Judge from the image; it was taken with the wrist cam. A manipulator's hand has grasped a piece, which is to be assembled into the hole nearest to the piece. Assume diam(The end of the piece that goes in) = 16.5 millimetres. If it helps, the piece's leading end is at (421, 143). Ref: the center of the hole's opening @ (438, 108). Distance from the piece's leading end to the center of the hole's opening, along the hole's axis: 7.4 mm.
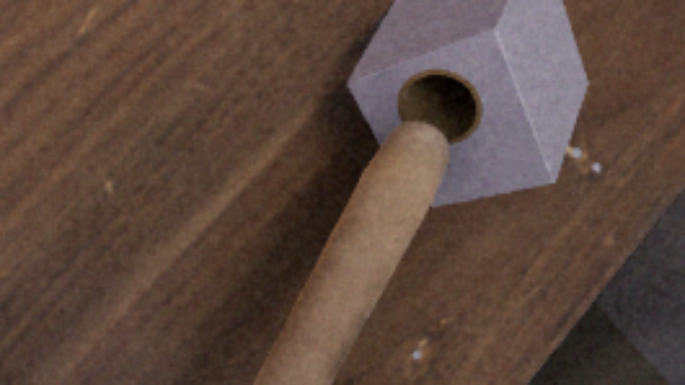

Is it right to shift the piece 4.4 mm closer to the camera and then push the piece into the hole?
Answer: Yes. It's already straight, so go ahead.
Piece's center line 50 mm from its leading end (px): (339, 295)
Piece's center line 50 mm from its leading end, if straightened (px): (346, 299)
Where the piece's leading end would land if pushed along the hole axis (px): (431, 123)
